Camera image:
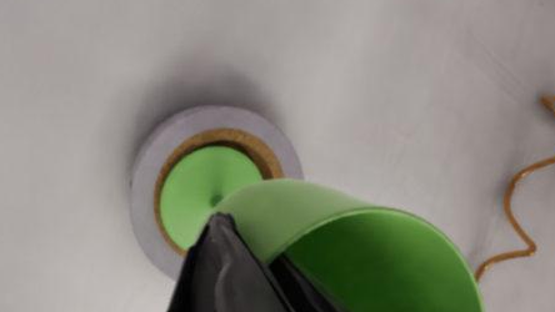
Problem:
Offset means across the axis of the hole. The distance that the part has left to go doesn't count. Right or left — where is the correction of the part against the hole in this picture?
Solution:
Right
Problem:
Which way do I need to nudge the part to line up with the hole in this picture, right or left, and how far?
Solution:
Right, 7 mm
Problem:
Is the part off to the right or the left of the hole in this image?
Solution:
The left
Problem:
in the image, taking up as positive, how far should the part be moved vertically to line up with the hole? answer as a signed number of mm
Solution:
+1 mm
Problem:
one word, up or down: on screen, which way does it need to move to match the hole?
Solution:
up
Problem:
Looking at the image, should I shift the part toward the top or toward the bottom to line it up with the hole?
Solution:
Shift it toward the top of the image.
